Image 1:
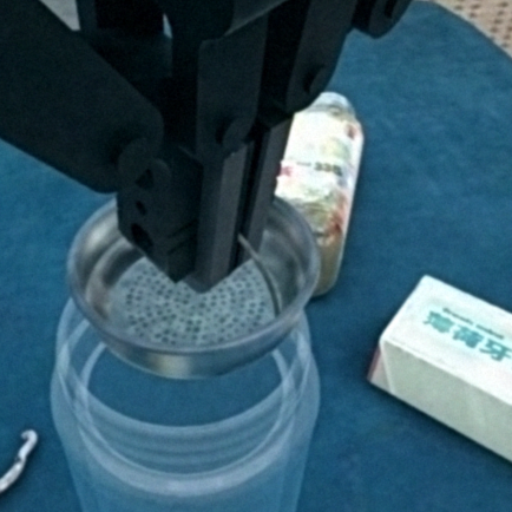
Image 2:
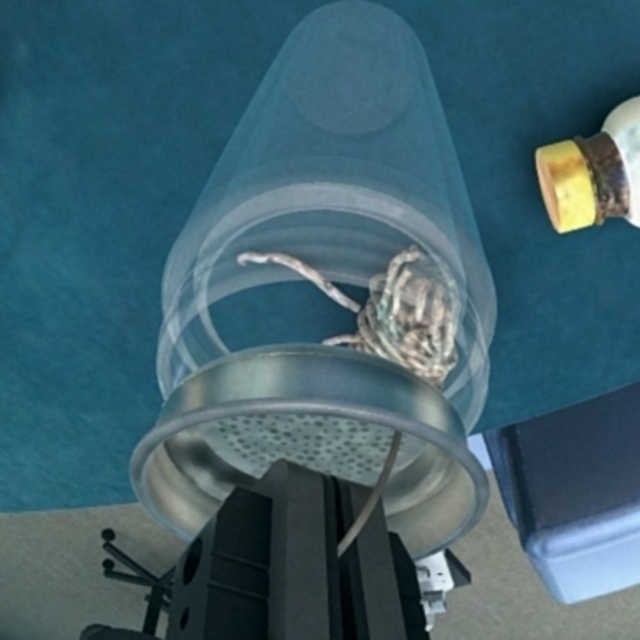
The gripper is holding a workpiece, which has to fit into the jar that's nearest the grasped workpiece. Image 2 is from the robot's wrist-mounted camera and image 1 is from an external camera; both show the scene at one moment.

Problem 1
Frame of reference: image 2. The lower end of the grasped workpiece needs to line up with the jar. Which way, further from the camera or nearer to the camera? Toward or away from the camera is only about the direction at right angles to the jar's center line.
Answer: Further

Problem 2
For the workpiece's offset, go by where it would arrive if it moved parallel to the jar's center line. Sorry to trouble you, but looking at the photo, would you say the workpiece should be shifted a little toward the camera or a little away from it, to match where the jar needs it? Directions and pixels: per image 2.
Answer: away

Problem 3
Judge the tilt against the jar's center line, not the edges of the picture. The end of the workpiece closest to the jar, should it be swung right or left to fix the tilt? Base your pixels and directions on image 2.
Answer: It should be swung right.

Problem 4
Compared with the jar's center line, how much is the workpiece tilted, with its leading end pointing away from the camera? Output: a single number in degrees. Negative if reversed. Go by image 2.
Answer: -2

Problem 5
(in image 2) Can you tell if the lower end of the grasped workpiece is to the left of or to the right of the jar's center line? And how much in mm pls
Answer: Left, 1 mm
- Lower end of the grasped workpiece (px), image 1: (195,300)
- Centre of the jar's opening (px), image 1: (182,324)
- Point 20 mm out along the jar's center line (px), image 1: (179,261)
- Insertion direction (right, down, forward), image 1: [0.03, 0.72, 0.69]
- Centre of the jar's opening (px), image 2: (319,403)
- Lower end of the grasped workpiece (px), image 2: (312,429)
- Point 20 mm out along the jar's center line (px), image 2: (310,502)
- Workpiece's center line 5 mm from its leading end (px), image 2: (310,455)
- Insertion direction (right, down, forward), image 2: [0.01, -0.53, 0.85]
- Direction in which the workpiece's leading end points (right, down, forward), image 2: [-0.01, -0.56, 0.83]
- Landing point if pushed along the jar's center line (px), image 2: (316,391)
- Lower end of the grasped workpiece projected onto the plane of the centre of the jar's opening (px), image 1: (195,325)
